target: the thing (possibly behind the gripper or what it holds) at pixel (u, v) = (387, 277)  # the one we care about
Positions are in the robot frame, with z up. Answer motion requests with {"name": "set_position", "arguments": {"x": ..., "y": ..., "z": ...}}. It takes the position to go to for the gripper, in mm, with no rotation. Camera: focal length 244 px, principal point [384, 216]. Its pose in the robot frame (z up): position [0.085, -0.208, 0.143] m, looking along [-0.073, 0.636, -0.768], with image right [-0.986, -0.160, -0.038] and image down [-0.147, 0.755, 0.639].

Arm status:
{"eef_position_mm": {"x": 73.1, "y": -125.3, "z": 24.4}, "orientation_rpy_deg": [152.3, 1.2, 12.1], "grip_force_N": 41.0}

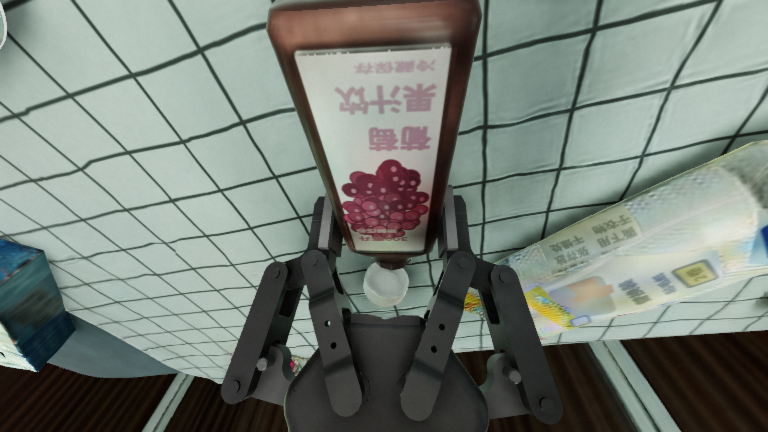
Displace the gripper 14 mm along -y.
{"name": "set_position", "arguments": {"x": 73.1, "y": -139.3, "z": 24.4}}
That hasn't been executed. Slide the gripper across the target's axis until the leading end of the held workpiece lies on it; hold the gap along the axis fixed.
{"name": "set_position", "arguments": {"x": 72.1, "y": -125.3, "z": 27.6}}
